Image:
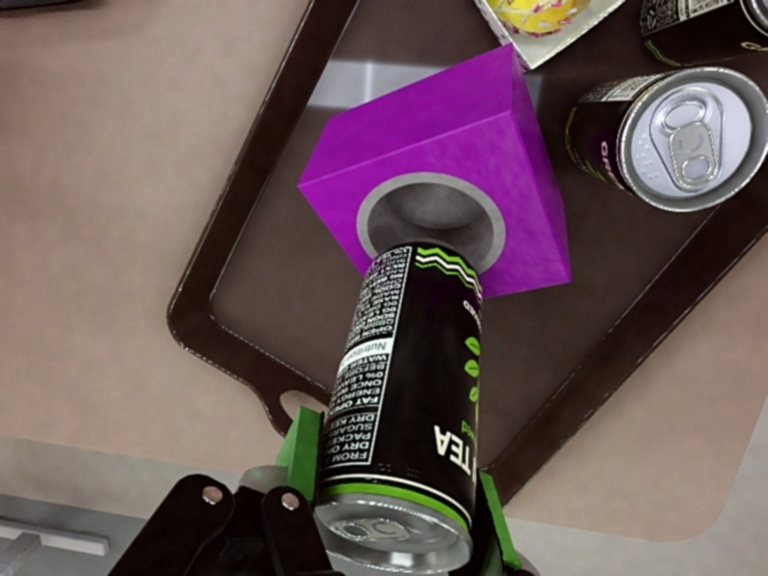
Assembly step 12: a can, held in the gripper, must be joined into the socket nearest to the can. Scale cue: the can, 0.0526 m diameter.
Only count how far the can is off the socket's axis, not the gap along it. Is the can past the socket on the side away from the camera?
Yes
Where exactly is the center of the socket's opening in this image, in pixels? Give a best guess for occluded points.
(429, 234)
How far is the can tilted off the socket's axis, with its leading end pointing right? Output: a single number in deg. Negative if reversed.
0
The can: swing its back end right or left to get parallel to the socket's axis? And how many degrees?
0°
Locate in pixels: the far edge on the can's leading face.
(419, 305)
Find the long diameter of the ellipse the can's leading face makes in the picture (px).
94 px
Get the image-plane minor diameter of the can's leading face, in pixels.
69 px
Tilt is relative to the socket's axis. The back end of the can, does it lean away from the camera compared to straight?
No
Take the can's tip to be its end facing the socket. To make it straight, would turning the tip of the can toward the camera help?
Yes
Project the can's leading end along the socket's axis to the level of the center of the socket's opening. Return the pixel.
(425, 268)
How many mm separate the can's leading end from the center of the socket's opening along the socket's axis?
4 mm
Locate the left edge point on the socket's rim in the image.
(367, 224)
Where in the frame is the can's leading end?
(424, 273)
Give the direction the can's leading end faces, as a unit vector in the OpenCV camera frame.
[0.16, -0.69, 0.71]
